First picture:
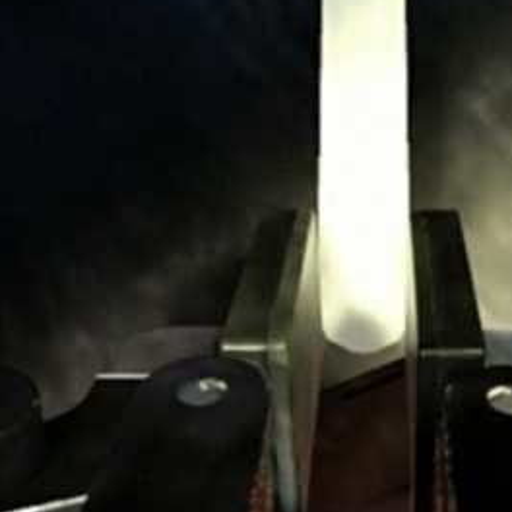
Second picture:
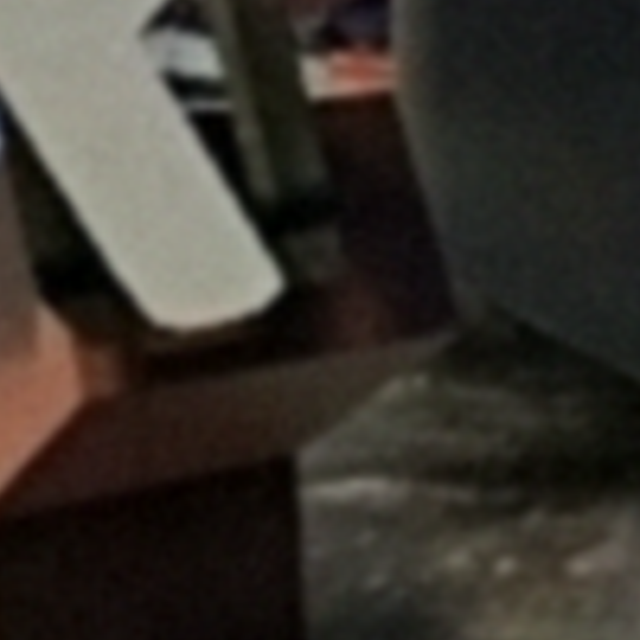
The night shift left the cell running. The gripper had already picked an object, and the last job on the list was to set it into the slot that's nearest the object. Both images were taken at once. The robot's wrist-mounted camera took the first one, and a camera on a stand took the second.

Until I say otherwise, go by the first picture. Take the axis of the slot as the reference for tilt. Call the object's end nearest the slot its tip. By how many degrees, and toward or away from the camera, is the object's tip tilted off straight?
8 degrees, away from the camera.
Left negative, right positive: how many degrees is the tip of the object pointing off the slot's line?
-22°
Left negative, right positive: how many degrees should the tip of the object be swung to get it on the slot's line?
22°
